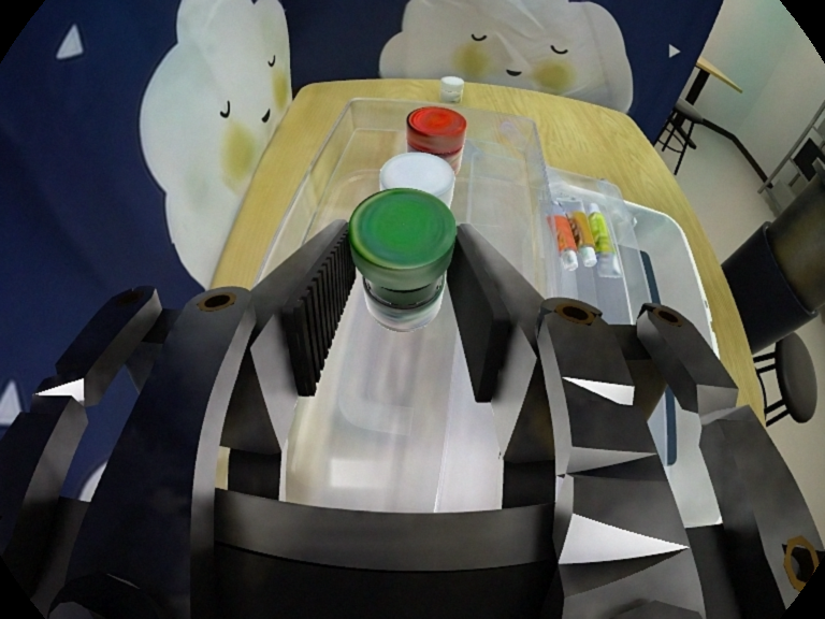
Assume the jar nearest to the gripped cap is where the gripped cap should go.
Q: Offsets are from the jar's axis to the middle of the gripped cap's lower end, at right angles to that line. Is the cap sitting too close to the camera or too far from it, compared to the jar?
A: Too close
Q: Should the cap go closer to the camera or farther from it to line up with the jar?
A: Farther
